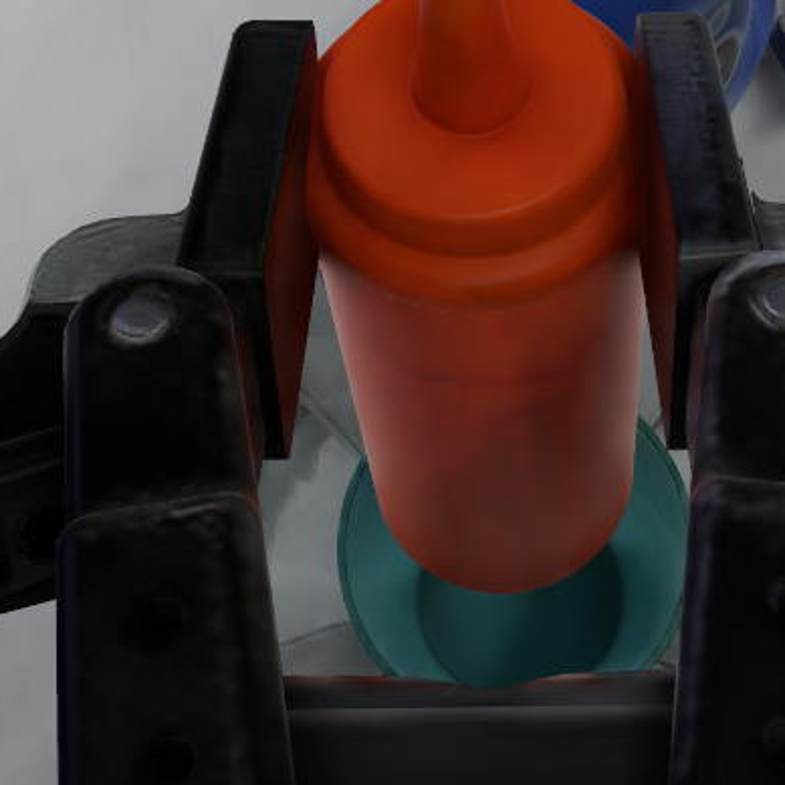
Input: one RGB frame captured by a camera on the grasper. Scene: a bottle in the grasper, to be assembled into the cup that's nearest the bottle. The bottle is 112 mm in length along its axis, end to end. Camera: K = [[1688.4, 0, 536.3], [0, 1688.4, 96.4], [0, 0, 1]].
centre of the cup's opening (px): (516, 541)
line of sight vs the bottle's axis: 21°
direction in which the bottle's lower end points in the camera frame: [0.02, 0.55, 0.83]
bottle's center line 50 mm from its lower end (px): (489, 302)
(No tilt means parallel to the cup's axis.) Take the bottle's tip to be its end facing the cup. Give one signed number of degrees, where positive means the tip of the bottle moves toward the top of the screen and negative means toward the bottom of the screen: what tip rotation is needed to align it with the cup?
11
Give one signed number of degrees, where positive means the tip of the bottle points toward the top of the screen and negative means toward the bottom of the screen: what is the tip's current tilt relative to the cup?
-11
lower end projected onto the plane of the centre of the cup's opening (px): (504, 473)
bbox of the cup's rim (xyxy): [346, 374, 686, 722]
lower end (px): (504, 468)
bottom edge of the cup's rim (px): (515, 723)
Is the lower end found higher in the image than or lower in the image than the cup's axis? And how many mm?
higher, 9.1 mm
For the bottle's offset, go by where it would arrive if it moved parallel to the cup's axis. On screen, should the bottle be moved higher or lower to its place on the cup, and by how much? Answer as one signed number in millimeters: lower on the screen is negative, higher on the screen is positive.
-9.1 mm
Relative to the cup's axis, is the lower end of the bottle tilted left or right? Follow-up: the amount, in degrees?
right, 1°
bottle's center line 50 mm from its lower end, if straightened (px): (493, 384)
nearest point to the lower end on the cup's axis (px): (515, 536)
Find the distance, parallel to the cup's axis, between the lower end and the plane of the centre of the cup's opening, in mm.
Can't tell exactly from nearly end-on: roughly 0 to 25 mm. A look from the side would settle it.
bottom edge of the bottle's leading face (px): (502, 597)
